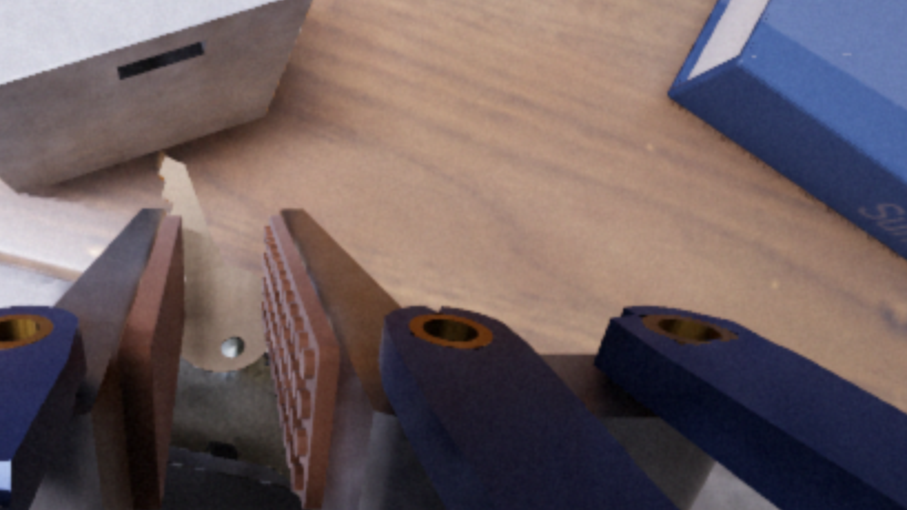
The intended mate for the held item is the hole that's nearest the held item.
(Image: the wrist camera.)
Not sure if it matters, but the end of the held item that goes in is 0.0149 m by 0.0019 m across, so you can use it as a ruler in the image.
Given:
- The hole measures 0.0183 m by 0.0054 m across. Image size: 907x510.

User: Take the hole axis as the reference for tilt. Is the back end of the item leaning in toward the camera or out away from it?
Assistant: toward
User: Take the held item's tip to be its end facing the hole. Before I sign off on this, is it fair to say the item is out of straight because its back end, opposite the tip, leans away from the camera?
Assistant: No
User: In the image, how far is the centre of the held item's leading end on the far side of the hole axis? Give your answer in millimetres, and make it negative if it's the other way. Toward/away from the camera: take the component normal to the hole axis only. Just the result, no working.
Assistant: -0.1
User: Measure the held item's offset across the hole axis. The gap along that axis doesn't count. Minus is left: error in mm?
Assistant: -5.5 mm
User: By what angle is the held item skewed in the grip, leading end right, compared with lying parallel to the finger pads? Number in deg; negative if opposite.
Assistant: -19
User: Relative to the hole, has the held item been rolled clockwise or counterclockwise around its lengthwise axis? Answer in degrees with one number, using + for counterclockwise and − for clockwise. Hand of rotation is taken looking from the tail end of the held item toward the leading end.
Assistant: 1
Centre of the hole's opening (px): (162, 60)
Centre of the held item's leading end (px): (166, 157)
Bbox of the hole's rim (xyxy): [116, 40, 205, 80]
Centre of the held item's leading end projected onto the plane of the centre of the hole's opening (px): (136, 69)
